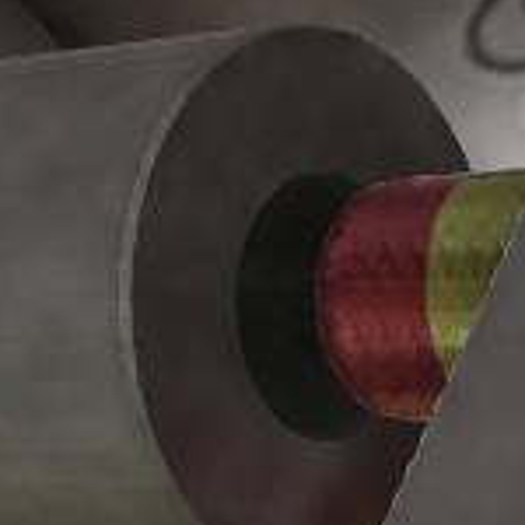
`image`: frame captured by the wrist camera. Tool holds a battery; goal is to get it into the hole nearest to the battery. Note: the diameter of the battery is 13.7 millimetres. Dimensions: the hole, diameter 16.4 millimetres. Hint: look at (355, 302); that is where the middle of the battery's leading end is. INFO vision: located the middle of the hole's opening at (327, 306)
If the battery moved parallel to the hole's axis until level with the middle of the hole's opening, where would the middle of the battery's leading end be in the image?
(267, 305)
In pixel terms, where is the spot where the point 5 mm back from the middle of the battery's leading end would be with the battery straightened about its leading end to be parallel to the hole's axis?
(423, 299)
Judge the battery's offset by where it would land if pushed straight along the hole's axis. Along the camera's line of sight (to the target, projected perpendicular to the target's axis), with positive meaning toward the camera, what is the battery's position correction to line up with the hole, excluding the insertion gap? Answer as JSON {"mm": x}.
{"mm": -5.4}
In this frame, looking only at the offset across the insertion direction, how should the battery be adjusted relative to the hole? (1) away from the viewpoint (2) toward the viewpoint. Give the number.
1
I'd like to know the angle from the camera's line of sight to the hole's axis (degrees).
49
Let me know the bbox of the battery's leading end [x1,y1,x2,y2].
[295, 199, 412, 405]
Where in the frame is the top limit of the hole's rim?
(321, 170)
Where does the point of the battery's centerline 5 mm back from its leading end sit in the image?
(428, 298)
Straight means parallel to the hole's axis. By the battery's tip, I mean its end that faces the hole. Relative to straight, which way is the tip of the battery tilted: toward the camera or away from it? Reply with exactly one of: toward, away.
toward
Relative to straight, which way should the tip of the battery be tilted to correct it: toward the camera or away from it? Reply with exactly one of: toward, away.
away
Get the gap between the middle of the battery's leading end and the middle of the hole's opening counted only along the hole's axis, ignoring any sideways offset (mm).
6.8
